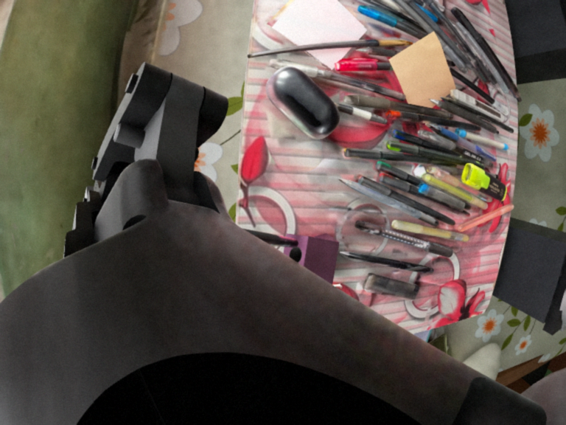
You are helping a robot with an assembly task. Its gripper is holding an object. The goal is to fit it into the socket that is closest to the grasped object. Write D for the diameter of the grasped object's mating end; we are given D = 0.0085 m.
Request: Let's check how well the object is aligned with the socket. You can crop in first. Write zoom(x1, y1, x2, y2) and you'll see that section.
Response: zoom(250, 210, 350, 310)
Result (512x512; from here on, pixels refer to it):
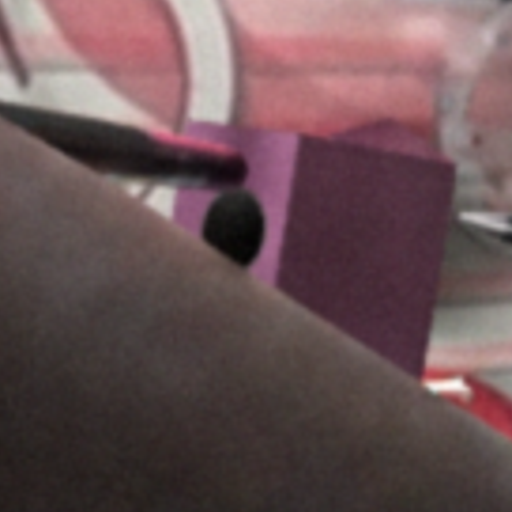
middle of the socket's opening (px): x=233, y=231
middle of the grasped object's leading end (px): x=236, y=171
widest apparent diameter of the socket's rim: 82 px
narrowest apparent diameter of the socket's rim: 60 px
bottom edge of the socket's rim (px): x=226, y=272
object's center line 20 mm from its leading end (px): x=143, y=156
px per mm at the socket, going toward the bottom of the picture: 6.2
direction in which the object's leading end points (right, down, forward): [0.74, 0.19, 0.64]
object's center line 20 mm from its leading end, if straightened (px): x=147, y=156
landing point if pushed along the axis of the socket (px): x=238, y=171

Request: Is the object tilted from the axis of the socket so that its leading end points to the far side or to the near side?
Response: near side
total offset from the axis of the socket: 0.96 cm
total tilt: 3°
